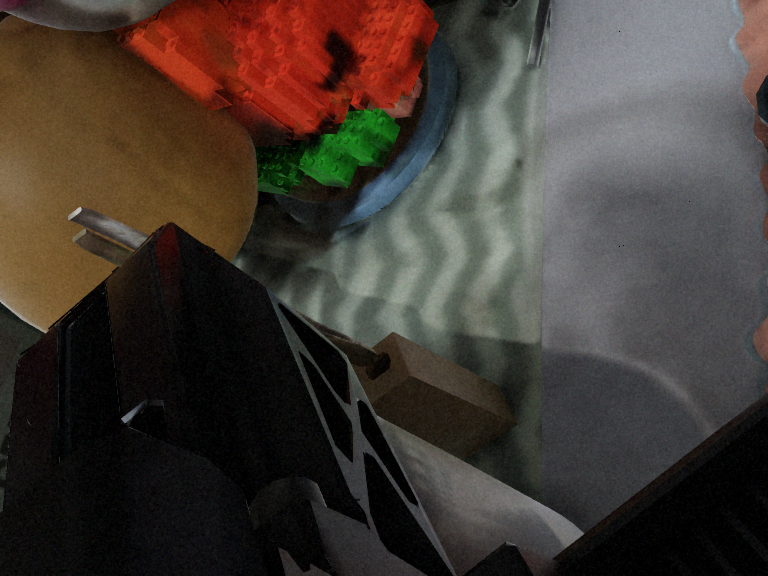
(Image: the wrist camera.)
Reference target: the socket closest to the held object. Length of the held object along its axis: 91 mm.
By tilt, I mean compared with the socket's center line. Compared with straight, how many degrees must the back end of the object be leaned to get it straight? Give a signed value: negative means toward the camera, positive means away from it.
+12.1°

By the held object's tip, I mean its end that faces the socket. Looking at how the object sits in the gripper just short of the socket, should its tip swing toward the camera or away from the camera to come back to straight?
Its tip should swing 12.1° toward the camera.

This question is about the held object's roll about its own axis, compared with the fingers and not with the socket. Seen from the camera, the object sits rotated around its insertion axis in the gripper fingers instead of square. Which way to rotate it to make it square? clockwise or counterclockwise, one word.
counterclockwise

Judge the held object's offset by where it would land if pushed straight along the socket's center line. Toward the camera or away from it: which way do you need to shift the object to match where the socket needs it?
Toward
